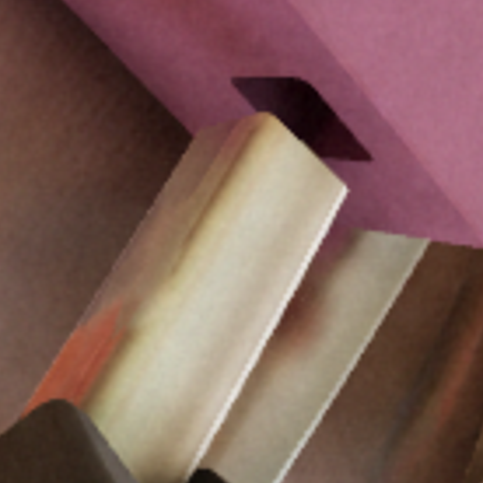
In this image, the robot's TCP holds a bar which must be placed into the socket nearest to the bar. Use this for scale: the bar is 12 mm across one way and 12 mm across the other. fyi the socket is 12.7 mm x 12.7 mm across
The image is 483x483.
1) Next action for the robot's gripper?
Tilt the bar's back end 4 degrees to the left and 7 degrees further from the camera, pivoting on its leading end. Turn it 7 degrees clockwise, as seen from its back end. Move the bar 3 mm further from the camera. Then guide it straight in.

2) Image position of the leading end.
(272, 160)

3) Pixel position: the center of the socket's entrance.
(300, 119)

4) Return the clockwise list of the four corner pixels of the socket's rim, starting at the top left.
(225, 77), (305, 77), (377, 163), (296, 155)

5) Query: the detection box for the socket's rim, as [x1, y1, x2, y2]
[225, 77, 377, 163]

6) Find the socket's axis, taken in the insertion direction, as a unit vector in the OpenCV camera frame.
[0.56, -0.76, 0.32]

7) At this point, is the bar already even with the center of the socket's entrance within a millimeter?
no

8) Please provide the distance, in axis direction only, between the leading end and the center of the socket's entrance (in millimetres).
6 mm

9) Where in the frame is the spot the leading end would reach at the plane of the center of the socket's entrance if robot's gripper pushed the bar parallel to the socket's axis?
(306, 110)

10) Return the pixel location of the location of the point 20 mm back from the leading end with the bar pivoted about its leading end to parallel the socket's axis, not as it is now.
(156, 328)
